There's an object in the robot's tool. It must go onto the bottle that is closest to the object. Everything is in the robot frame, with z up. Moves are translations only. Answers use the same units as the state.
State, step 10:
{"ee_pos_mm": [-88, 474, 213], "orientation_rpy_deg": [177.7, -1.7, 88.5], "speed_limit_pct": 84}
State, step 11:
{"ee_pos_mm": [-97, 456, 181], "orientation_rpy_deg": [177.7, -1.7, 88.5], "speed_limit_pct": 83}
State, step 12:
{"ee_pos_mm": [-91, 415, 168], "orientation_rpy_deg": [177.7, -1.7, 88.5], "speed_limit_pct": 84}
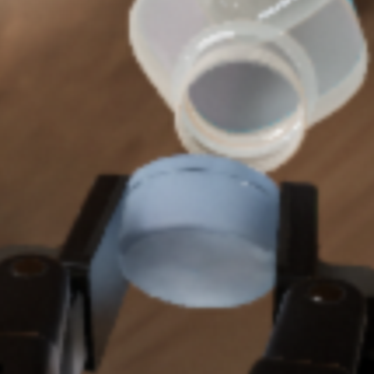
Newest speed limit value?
84%
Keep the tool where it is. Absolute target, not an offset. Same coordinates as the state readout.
[-91, 415, 168]
